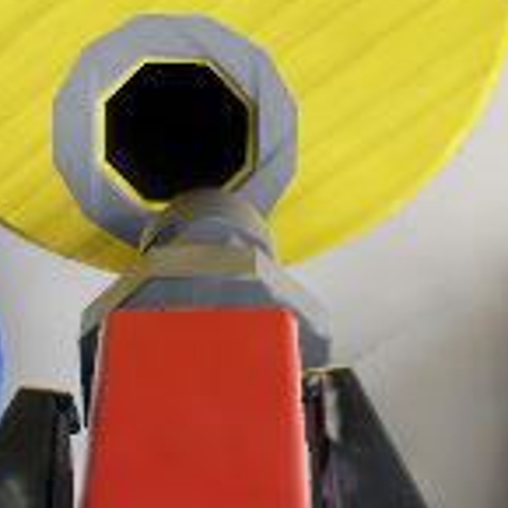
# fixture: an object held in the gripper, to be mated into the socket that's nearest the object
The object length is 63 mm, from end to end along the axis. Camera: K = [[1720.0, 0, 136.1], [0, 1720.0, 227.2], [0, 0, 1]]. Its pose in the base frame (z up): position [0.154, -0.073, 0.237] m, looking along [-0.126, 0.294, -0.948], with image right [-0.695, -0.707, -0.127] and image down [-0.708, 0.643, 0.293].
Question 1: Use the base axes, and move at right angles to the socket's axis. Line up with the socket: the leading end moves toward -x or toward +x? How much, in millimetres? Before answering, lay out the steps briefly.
Move to the right ≈ -5.8 mm, along [-0.89, -0.46, 0.00]
Move further from the camera ≈ -6.2 mm, along [-0.46, 0.89, 0.00]
x: -5.8 × -0.89 + -6.2 × -0.46 = 8.0 mm
So: +x, 8.0 mm
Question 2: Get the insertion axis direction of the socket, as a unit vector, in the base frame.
[0.00, 0.00, -1.00]
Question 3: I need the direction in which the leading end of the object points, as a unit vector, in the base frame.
[0.19, -0.08, -0.98]
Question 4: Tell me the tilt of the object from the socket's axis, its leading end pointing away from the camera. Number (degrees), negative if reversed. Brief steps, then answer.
Leading end at [208, 234]
30 mm back along its center line: [204, 431]
If it were straight, that would be at [172, 358]
The difference has a component of 61.4 px further from the camera
At about 12.74 px/mm, that's 61.4 / 12.74 = 4.8 mm
Its back end leans asin(4.8 / 30) = 9° that way, so its leading end points nearer to the camera
So: -9
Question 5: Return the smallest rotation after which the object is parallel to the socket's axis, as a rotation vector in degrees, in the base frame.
[5, 11, 0]
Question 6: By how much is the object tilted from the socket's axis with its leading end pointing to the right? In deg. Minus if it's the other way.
-8
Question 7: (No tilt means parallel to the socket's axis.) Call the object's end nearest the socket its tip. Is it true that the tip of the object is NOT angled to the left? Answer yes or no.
no
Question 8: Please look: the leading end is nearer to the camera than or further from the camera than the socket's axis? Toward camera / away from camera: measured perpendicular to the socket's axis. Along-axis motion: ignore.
further
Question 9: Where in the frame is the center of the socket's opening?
[174, 136]
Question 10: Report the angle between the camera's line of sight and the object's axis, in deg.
29°
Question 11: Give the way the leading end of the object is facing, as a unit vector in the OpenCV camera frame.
[0.05, -0.48, 0.88]
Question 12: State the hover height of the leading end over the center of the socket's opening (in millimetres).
4.0 mm
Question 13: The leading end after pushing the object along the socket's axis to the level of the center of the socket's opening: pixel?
[212, 221]
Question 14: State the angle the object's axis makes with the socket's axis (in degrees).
12°
